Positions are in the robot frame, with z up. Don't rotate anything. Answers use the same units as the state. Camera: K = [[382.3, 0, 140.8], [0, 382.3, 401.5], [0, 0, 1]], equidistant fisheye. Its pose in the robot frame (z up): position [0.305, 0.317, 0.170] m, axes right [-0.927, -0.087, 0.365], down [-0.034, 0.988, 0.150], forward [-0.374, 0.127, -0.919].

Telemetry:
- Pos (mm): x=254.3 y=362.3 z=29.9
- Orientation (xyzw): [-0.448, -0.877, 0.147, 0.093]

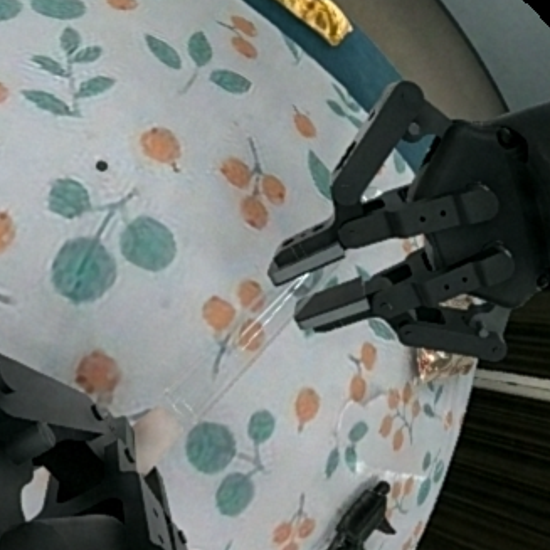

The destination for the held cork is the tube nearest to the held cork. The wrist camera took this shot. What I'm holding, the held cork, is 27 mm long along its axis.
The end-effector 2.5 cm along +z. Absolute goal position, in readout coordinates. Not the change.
x=254.3 y=362.3 z=54.9
